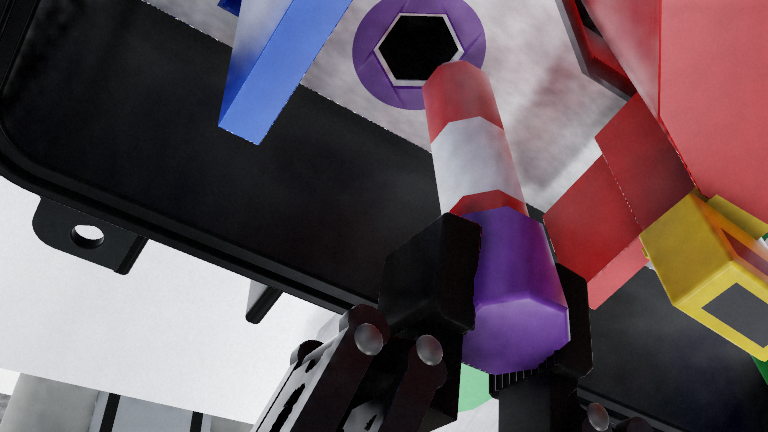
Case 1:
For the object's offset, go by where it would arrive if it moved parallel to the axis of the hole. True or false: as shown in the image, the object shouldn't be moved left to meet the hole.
False
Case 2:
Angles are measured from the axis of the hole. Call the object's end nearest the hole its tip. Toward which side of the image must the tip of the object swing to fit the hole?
Left
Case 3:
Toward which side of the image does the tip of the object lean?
Right
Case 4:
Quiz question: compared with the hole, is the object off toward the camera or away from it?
Away from it
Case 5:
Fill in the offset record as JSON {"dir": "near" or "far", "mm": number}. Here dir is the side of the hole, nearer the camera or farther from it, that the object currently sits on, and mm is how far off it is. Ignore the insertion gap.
{"dir": "far", "mm": 5}
